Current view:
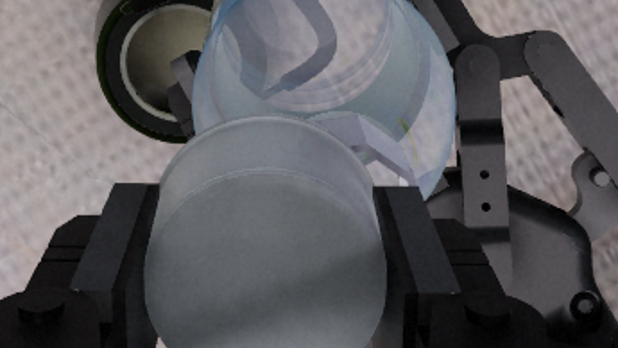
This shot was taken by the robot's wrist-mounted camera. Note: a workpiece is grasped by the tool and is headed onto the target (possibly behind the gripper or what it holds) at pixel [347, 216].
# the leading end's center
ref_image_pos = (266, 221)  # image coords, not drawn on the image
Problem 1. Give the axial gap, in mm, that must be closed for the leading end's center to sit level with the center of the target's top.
24.3 mm
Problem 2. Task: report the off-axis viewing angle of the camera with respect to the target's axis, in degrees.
23
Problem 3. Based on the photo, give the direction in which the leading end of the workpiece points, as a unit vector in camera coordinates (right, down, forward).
[-0.01, -0.25, 0.97]
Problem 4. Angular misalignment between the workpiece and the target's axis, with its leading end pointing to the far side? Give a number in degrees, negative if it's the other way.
-1
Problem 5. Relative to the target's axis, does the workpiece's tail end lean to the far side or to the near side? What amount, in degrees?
1° to the far side
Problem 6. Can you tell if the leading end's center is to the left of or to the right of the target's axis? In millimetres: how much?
13.1 mm left
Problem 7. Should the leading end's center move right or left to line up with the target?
Right
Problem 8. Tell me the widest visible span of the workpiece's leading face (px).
228
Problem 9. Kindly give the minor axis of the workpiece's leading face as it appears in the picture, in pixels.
211
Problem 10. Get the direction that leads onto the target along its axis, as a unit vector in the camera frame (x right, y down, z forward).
[-0.02, -0.24, 0.97]
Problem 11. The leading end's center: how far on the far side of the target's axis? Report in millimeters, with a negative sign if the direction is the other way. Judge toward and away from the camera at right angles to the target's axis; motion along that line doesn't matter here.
-10.8
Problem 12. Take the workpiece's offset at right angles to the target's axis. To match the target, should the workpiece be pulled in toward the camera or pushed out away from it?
Pushed out
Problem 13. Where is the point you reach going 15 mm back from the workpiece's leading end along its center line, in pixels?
(265, 265)
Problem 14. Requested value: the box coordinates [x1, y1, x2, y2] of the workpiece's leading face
[151, 112, 379, 324]
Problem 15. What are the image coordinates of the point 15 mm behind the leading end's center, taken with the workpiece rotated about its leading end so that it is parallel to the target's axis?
(266, 264)
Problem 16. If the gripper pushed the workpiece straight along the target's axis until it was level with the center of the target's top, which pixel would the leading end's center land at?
(266, 166)
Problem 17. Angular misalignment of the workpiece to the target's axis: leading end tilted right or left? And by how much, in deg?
0°
